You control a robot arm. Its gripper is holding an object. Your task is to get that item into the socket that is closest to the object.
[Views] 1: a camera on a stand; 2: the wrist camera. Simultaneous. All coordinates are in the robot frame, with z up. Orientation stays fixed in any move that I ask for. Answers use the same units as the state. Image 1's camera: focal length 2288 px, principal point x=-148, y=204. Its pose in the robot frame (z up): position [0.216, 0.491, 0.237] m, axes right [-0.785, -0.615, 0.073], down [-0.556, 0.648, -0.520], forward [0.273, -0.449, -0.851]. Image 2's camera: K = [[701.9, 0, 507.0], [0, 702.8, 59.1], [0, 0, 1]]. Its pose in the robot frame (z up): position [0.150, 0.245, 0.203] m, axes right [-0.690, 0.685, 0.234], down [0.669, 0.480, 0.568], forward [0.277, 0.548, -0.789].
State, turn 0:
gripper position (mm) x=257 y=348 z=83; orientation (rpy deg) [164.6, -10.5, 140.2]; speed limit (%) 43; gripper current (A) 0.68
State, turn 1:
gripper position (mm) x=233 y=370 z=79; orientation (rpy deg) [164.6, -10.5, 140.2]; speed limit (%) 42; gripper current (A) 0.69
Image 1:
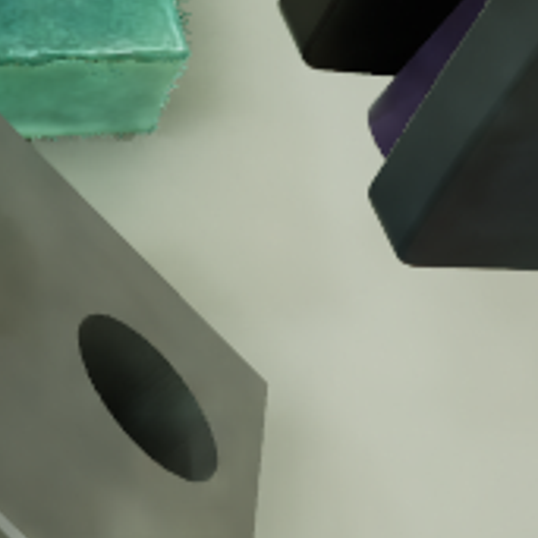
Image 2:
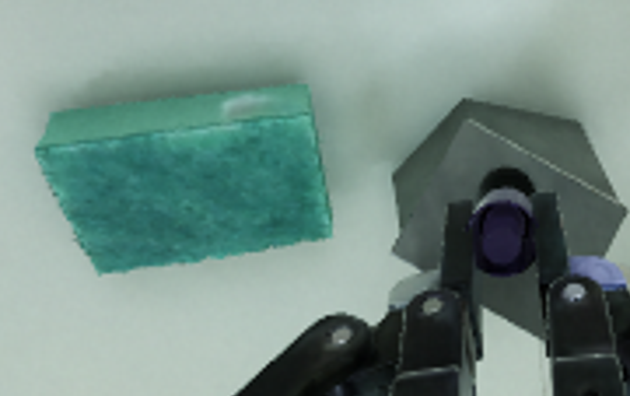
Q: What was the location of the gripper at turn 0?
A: x=257 y=348 z=83
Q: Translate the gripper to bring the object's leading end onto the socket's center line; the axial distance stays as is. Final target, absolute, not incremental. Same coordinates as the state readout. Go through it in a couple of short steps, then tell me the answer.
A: Now at x=233 y=370 z=79
Move by x=-1 y=-1 z=-2
x: 233 - 1 = 232
y: 370 - 1 = 369
z: 79 - 2 = 77
Final answer: x=232 y=369 z=77
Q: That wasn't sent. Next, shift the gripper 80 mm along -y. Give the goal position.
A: x=233 y=290 z=79
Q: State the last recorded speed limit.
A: 42%
